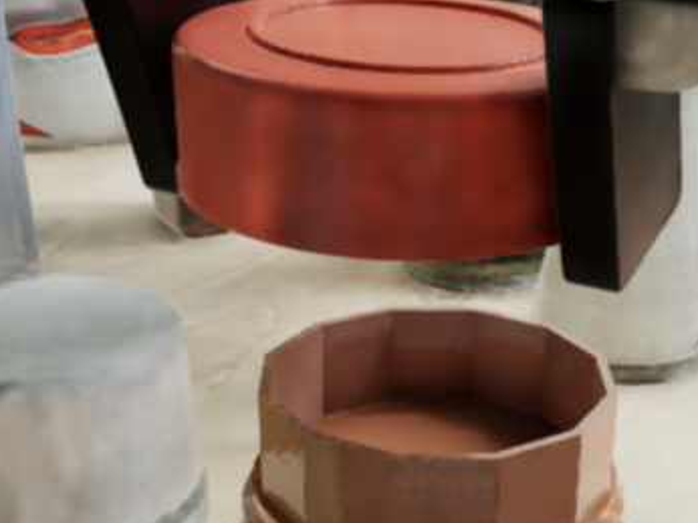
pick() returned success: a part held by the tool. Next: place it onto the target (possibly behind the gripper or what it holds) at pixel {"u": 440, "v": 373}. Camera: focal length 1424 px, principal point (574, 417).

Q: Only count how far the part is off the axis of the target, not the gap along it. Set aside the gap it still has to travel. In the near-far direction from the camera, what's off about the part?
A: It's too near the camera.

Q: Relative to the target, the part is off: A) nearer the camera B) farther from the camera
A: A

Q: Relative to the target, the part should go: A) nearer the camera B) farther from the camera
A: B

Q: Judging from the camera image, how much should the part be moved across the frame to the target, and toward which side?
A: 4.9 mm toward the right
